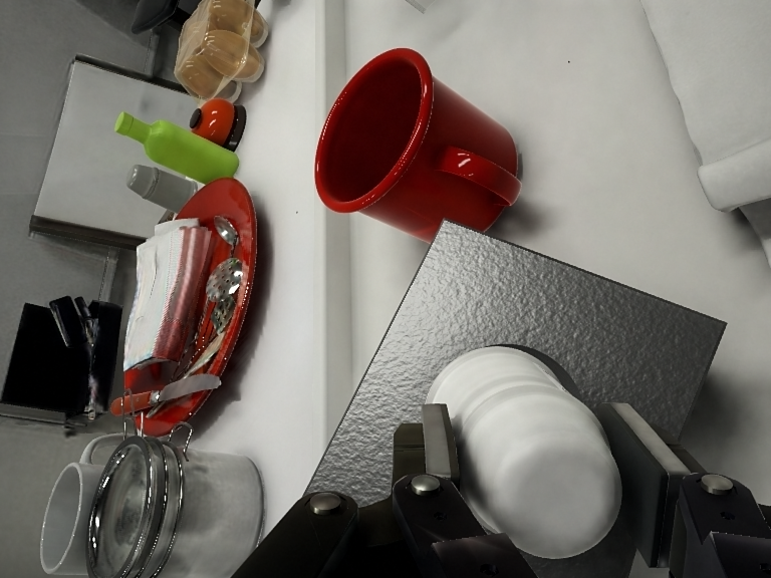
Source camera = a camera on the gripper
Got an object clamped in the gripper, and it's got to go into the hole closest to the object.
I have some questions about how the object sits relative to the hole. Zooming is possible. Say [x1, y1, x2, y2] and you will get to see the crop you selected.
[290, 208, 660, 578]
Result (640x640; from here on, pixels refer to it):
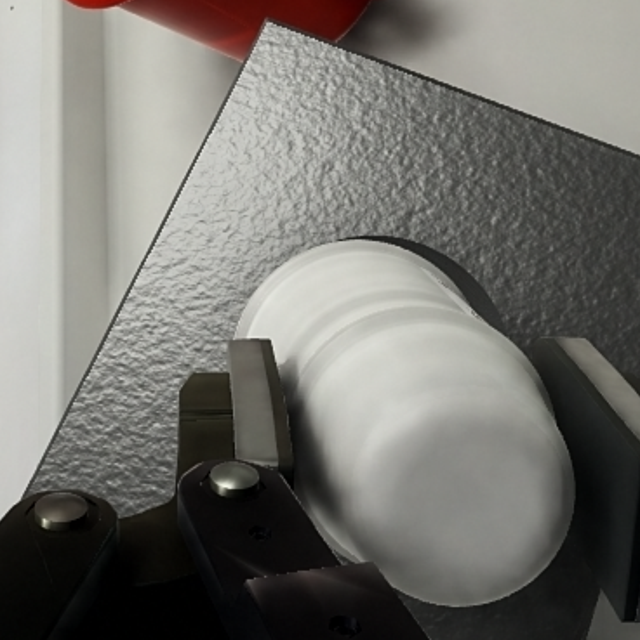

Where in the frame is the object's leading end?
(356, 364)

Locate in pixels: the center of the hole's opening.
(374, 364)

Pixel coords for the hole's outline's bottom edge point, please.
(382, 504)

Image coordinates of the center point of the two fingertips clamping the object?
(398, 396)

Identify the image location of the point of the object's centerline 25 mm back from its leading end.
(383, 399)

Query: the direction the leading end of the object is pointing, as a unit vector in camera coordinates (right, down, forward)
[0.01, -0.02, 1.00]

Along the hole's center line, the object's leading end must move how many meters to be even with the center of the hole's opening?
Unclear when looking along the axis: about 0.0010 to 0.0240 m. A side view would help.

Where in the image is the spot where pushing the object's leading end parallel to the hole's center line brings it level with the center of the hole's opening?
(360, 370)

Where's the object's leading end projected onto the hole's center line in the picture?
(370, 358)

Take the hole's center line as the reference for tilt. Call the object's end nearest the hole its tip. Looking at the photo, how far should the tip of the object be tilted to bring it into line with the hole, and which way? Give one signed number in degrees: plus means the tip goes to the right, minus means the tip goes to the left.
13°

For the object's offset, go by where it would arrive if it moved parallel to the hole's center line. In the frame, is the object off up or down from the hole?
down

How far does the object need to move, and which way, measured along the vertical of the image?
1.0 mm toward the top

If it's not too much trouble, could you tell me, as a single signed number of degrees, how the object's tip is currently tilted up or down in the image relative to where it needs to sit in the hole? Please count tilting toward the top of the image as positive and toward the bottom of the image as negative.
+20°

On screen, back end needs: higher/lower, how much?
Higher, 20°

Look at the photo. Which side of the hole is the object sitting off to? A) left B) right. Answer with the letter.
A

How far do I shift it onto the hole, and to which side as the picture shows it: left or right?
2.6 mm to the right

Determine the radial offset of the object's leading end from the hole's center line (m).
0.0028
